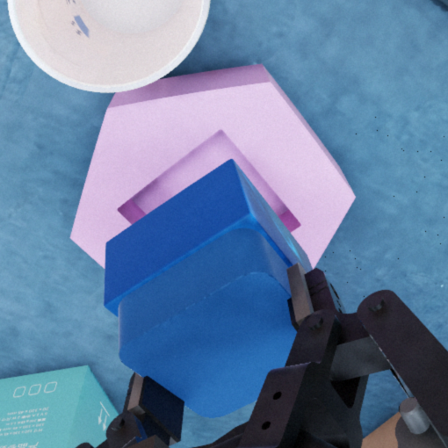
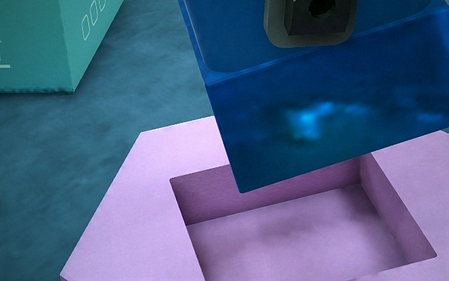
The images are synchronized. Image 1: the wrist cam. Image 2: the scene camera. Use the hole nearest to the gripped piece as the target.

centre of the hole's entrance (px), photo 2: [294, 215]
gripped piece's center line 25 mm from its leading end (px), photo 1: [218, 288]
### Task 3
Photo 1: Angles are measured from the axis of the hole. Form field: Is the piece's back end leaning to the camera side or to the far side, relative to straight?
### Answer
The back end leans 6° to the far side.
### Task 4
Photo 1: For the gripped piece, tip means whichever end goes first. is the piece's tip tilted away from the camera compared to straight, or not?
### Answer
no
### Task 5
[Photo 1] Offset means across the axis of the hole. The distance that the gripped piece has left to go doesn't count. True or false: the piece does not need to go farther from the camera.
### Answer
False
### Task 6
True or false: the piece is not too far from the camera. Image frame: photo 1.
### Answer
True
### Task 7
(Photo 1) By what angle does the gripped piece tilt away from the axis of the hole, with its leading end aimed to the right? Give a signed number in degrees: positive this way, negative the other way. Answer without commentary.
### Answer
-6
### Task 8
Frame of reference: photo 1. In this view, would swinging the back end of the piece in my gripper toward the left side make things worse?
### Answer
No
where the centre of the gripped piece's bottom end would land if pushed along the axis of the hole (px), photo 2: [329, 221]
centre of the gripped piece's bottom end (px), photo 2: [322, 93]
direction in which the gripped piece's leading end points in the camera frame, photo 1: [-0.13, -0.67, 0.73]
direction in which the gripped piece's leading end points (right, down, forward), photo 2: [0.24, 0.75, 0.61]
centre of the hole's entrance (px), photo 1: [210, 216]
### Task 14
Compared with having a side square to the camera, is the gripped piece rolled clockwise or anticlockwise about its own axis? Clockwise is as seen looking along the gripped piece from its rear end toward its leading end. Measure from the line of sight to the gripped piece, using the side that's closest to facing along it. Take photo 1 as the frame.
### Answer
anticlockwise
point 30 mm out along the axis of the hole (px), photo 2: [288, 141]
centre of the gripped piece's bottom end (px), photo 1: [210, 249]
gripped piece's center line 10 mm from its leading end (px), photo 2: [315, 66]
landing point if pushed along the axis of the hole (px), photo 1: [209, 196]
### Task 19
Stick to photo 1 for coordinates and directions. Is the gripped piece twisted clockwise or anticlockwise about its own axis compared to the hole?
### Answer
clockwise
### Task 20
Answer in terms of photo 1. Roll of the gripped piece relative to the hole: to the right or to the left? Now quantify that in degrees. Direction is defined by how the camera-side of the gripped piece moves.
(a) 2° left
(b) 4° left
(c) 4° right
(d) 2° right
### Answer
c
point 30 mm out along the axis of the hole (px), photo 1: [211, 247]
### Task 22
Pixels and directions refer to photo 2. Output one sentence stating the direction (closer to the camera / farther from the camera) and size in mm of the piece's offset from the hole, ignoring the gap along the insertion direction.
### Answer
The piece is 4 mm closer to the camera.
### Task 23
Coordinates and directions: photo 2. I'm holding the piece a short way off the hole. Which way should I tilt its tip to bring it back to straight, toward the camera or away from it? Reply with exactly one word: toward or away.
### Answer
toward
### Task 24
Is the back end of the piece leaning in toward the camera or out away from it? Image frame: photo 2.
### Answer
toward
